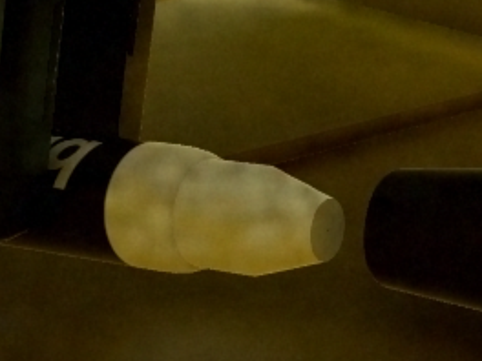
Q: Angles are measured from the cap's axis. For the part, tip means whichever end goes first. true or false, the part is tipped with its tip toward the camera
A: true
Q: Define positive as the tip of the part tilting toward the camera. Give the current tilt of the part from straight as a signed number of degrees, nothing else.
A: 1.6
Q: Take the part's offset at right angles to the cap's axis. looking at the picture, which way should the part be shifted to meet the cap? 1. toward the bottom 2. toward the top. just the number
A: 2
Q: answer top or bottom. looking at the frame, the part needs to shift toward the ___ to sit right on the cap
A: top
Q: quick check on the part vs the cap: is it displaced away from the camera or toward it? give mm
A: toward the camera, 6 mm
